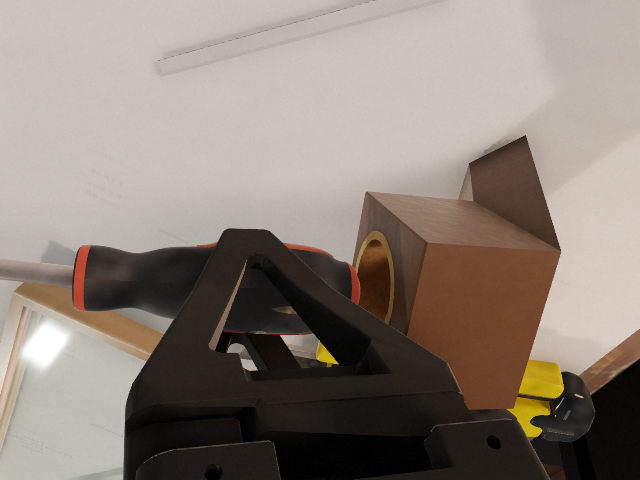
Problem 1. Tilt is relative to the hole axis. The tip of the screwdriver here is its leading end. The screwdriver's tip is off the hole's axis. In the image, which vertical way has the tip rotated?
Down
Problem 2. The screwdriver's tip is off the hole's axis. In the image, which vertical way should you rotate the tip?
Up
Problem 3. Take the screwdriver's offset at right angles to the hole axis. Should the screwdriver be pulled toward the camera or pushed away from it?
pulled
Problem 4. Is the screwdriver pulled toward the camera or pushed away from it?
pushed
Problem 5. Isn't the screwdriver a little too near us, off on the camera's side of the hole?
No
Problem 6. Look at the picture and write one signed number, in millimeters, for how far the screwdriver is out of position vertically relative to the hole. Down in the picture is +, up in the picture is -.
+2.2 mm
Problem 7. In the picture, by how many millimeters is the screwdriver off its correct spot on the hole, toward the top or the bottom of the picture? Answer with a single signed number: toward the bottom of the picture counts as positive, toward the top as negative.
+2.2 mm
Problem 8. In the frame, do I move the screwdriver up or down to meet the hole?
up
